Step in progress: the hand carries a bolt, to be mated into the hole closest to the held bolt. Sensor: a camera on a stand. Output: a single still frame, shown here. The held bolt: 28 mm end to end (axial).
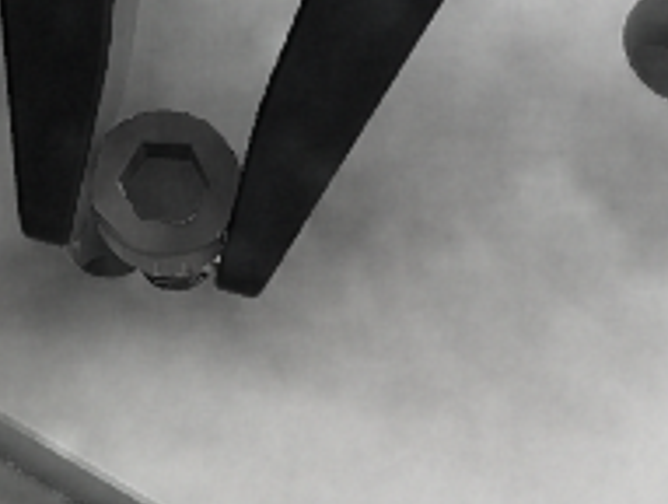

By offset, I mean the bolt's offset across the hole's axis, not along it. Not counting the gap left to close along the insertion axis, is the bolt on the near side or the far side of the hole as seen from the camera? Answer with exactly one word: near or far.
near
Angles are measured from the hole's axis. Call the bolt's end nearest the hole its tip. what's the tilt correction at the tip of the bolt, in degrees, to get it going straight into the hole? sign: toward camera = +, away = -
+13°
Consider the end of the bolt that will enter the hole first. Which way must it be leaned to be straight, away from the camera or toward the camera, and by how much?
Toward the camera, 13°
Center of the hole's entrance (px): (109, 238)
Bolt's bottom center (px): (177, 252)
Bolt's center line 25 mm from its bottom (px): (166, 192)
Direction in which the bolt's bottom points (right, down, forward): [-0.13, 0.13, 0.98]
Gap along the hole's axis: 9.4 mm
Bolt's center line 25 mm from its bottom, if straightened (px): (178, 131)
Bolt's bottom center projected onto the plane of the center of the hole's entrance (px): (176, 289)
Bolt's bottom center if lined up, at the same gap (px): (105, 198)
